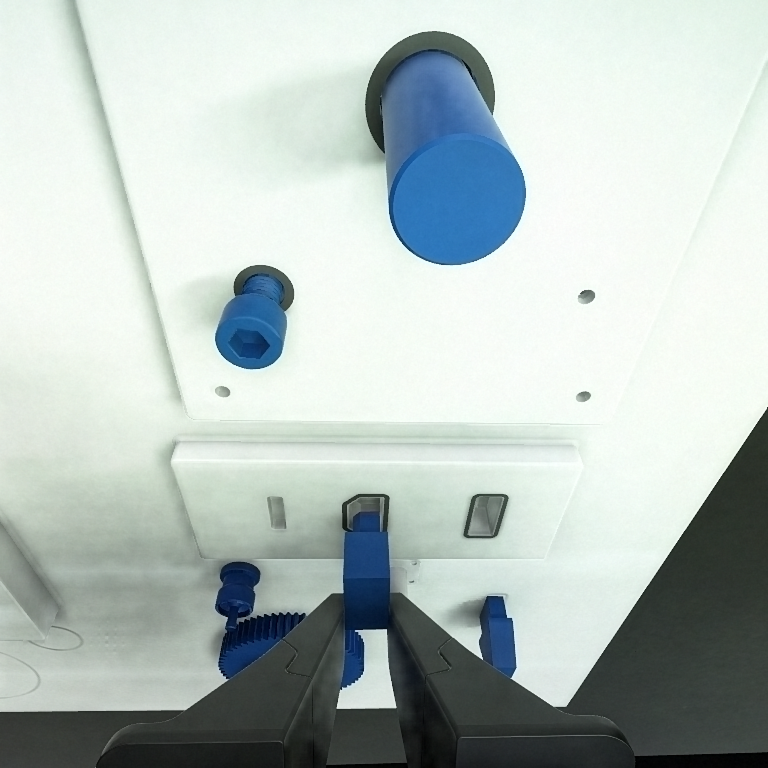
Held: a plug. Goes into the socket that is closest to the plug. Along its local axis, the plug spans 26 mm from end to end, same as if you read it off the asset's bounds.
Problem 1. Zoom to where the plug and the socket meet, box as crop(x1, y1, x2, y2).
crop(260, 470, 460, 670)
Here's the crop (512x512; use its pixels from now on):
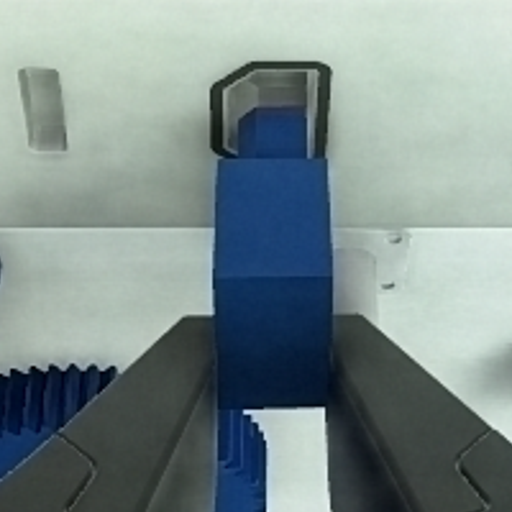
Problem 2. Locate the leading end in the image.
(272, 157)
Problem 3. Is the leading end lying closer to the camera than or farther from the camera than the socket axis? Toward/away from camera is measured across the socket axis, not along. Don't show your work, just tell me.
Farther
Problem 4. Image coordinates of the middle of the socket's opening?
(271, 121)
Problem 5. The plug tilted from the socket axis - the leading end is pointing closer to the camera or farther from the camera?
Farther
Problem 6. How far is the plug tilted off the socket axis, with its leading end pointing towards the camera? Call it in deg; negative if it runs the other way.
-9.9
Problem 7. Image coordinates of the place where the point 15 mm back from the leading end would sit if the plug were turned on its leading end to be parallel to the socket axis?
(271, 273)
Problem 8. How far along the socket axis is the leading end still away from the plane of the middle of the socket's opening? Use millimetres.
4.0 mm
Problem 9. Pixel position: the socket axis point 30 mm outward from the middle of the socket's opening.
(271, 360)
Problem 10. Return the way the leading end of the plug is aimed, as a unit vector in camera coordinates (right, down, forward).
[-0.03, -0.52, 0.85]
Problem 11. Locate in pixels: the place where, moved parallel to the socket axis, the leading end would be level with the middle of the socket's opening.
(272, 129)
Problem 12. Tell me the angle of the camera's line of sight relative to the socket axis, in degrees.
54.6
